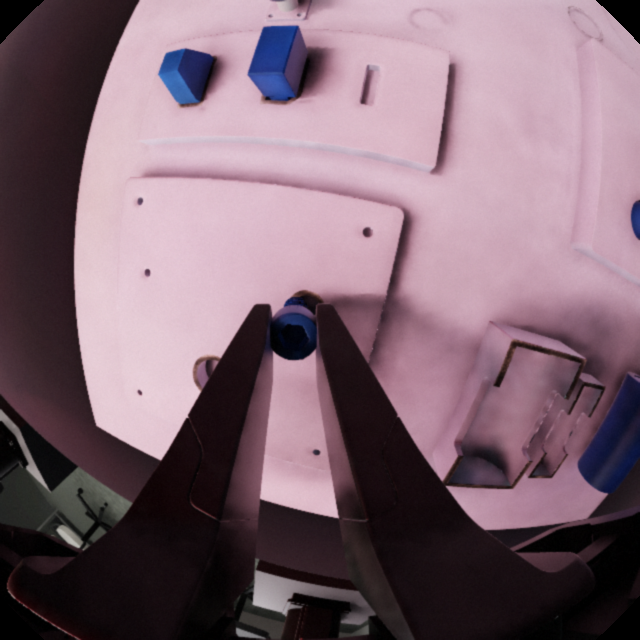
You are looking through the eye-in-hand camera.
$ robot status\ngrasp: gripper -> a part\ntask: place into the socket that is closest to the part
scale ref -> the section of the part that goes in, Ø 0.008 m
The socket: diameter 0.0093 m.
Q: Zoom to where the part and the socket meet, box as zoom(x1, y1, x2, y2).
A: zoom(240, 250, 340, 350)
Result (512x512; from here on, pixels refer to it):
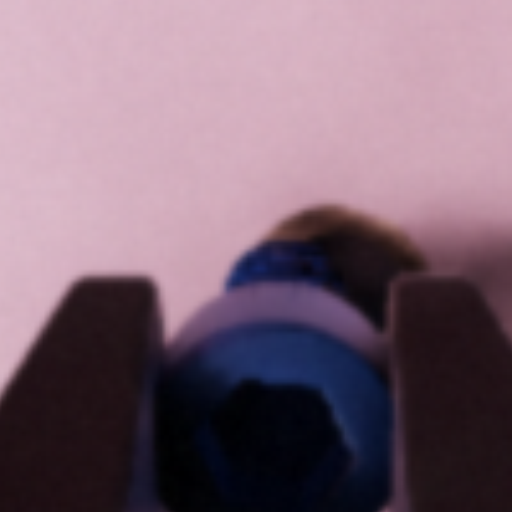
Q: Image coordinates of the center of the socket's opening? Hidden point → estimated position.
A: x=340, y=301
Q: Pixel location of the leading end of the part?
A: x=285, y=297
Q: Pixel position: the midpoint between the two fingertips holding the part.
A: x=257, y=337
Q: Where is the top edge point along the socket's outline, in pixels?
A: x=340, y=231
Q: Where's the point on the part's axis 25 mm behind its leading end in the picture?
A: x=275, y=428
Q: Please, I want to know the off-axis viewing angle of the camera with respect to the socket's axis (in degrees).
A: 17.8 degrees
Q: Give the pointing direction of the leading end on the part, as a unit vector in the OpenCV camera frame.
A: [-0.06, -0.30, 0.95]
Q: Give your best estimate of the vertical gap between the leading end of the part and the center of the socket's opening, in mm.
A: 1.4 mm
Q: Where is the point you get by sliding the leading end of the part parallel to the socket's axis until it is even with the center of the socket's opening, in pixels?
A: x=290, y=291
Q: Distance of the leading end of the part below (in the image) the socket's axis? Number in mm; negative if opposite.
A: -0.5
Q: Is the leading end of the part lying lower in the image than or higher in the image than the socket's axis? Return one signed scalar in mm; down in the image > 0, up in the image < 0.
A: -0.5
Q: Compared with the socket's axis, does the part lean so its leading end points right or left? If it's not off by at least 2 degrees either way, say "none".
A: left
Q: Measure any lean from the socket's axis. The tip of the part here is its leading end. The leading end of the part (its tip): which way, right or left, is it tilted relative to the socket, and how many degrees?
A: Left, 11.7°
